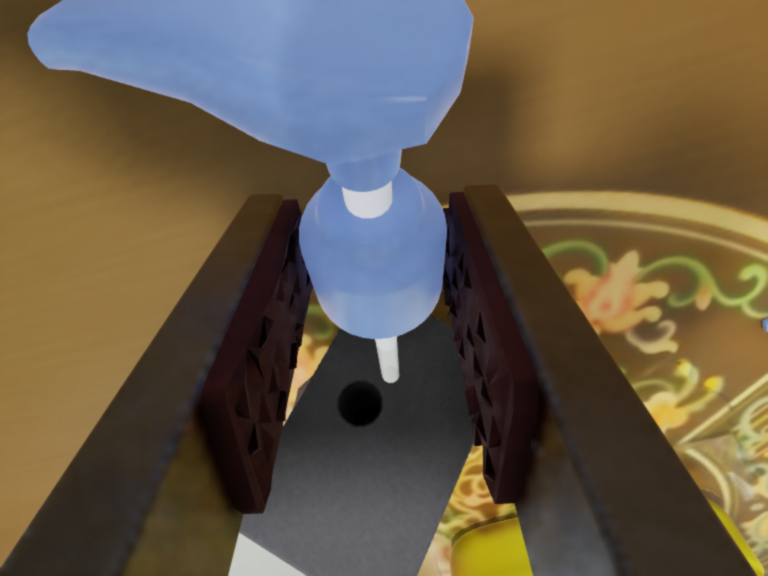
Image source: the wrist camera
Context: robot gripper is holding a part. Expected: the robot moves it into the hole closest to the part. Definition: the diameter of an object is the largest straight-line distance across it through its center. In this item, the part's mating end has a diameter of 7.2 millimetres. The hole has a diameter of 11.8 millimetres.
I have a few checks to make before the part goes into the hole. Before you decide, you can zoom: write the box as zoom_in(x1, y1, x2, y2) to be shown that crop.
zoom_in(300, 270, 490, 460)
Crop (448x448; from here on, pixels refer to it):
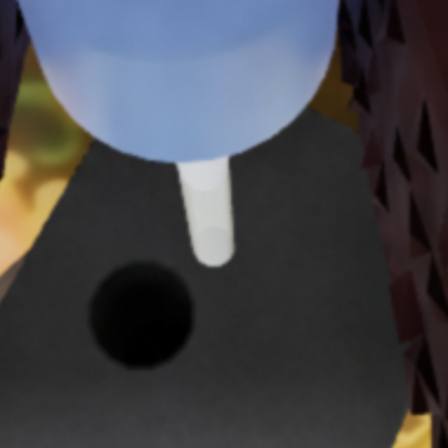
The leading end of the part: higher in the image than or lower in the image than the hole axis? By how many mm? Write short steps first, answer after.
Leading end at x=213, y=246, hole at x=141, y=314
Gap along the axis ≈ 3.7 mm
Pushed straight in, it lands at x=214, y=253
Its miss has a component of 60.1 px up in the image
Scale that way ≈ 8.55 px/mm
Offset = 60.1 / 8.55 = 7.0 mm
=> higher, 7.0 mm
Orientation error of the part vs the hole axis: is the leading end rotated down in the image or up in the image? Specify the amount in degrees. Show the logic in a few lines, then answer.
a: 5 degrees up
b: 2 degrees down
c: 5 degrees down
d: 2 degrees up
Leading end at x=213, y=246
50 mm back along its center line: x=191, y=66
If it were straight, that would be at x=193, y=87
The difference has a component of 20.8 px up in the image
At about 12.46 px/mm, that's 20.8 / 12.46 = 1.7 mm
Its back end leans asin(1.7 / 50) = 2° that way, so its leading end points down in the image
=> b
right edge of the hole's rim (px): x=192, y=313
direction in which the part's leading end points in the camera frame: [0.05, 0.43, 0.90]
